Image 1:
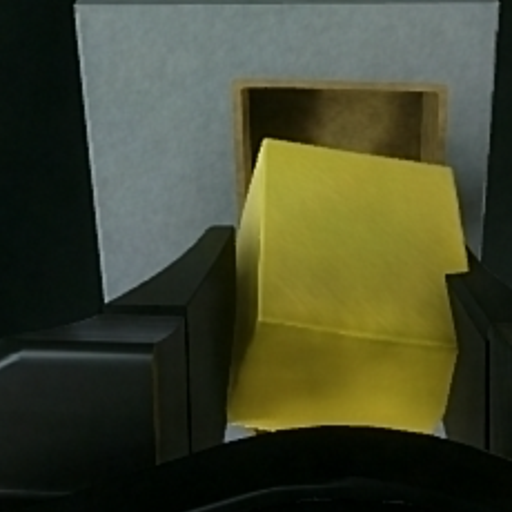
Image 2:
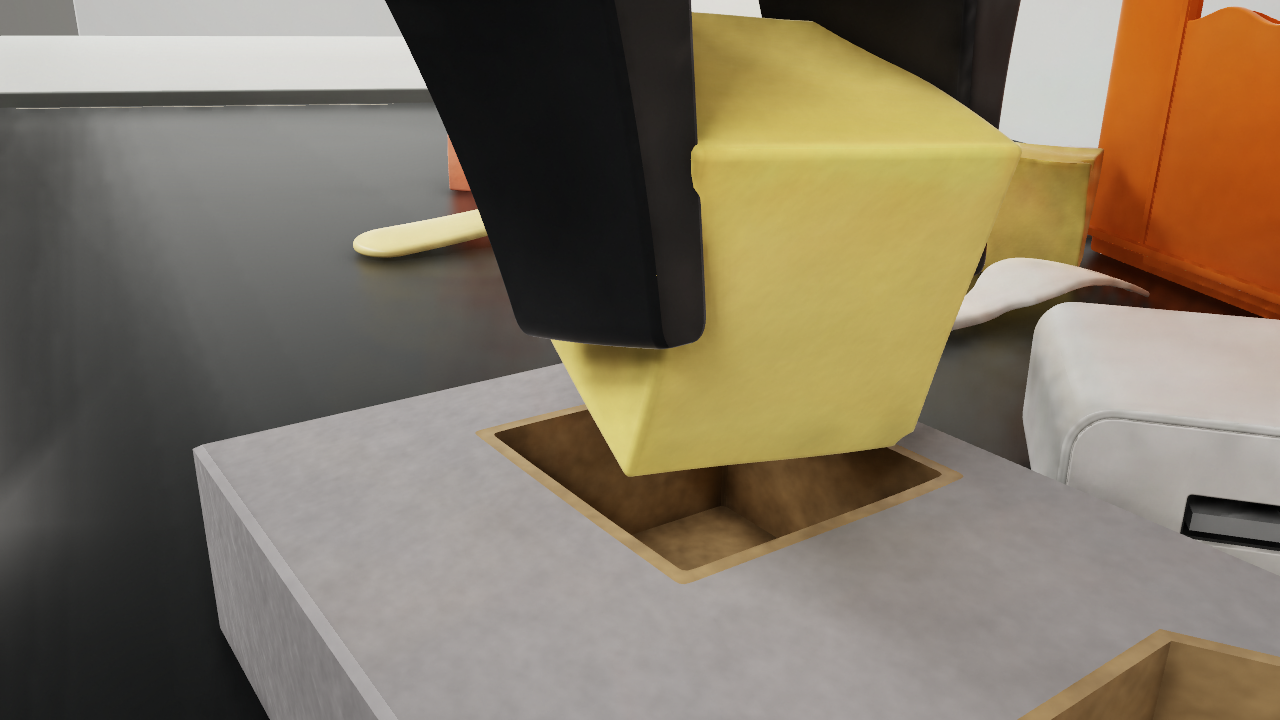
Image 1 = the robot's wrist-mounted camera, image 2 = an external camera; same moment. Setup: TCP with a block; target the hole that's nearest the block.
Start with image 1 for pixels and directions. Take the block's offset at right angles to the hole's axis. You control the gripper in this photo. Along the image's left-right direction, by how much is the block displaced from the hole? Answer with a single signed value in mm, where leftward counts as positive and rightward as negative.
+0.9 mm

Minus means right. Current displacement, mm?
0.9 mm

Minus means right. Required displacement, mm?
-0.9 mm

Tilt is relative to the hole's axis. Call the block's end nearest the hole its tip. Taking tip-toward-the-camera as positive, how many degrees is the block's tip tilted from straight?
17.7 degrees

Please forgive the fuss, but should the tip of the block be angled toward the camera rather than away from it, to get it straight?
No

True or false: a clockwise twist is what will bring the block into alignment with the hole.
False

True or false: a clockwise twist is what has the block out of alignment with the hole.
True

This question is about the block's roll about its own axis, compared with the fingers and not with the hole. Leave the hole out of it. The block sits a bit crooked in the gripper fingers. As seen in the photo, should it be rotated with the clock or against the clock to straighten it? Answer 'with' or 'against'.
against
